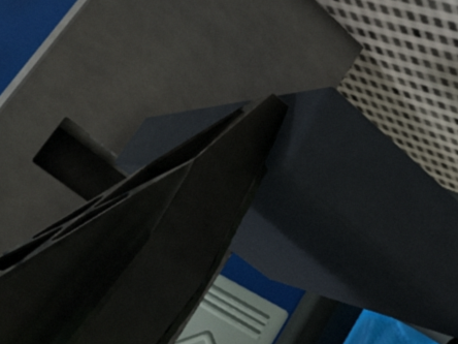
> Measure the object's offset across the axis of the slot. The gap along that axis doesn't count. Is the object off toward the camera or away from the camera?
away from the camera
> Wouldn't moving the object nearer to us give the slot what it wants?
Yes
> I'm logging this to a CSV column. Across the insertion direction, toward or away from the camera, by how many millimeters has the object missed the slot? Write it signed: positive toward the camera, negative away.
-10.4
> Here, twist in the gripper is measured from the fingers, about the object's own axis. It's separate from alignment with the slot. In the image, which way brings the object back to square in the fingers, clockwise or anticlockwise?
clockwise
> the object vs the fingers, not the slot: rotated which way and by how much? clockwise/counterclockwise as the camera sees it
counterclockwise, 6°
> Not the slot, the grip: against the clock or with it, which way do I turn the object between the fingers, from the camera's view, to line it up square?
with
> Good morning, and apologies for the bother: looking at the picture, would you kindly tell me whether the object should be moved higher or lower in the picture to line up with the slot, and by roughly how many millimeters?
Lower, by 1.6 mm
